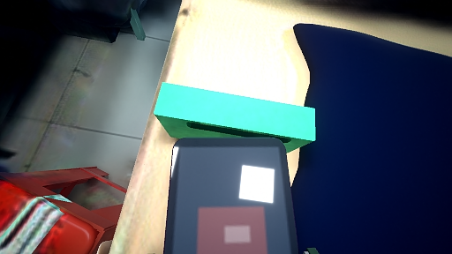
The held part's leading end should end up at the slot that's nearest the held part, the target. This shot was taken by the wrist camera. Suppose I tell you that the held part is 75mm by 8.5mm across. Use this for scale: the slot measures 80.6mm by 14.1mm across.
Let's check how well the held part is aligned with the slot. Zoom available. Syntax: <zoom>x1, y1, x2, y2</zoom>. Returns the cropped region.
<zoom>70, 4, 320, 254</zoom>
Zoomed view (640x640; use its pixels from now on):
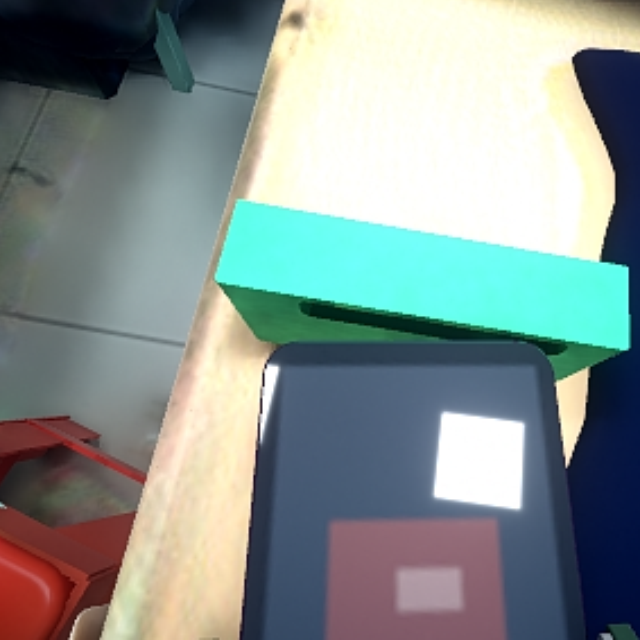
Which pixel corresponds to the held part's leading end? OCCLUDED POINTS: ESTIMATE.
(409, 342)
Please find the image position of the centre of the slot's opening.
(432, 330)
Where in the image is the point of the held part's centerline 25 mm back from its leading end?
(411, 438)
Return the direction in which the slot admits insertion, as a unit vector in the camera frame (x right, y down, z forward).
[0.14, -0.94, 0.32]
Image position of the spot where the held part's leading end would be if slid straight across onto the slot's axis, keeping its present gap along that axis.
(429, 359)
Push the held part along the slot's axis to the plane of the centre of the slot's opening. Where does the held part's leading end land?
(413, 310)
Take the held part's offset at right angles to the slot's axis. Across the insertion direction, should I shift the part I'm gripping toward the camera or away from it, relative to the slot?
I should shift it away from the camera.
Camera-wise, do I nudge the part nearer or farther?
farther
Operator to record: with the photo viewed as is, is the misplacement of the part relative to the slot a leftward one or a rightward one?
Leftward
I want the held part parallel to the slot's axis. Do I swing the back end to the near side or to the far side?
far side
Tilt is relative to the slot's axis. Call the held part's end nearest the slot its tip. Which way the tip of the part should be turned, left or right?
It should be turned to the right.
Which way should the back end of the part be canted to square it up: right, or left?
It should be canted left.
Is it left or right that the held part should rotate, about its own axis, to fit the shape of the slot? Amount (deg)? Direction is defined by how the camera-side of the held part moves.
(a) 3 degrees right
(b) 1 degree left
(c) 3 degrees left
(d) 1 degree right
a
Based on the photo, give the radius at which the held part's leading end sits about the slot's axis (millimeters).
16.7 mm
